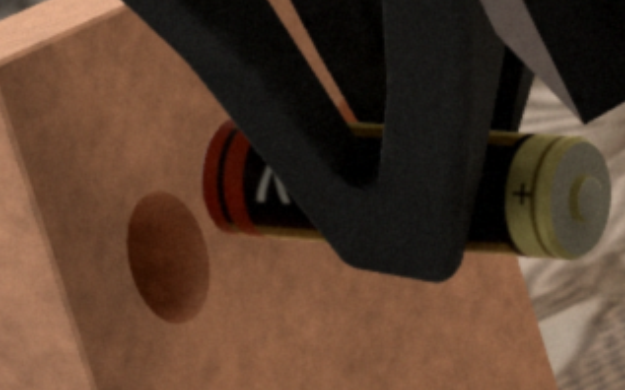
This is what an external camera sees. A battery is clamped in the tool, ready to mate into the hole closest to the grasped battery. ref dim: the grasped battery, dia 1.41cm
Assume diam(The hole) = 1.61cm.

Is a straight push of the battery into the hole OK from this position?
No. Swing the battery's rear end 14 degrees toward the top of the picture, pivoting on its leading end. Shift the battery 7.9 mm toward the bottom of the picture. Then guide it straight in.

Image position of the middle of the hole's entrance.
(168, 257)

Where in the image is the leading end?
(231, 175)

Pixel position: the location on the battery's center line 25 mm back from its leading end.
(407, 187)

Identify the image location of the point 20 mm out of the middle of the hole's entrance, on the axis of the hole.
(303, 227)

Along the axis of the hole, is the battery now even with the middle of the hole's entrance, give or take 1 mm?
no

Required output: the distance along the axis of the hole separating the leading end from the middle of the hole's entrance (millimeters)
11.4

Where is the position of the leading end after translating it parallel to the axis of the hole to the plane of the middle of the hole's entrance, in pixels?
(155, 192)
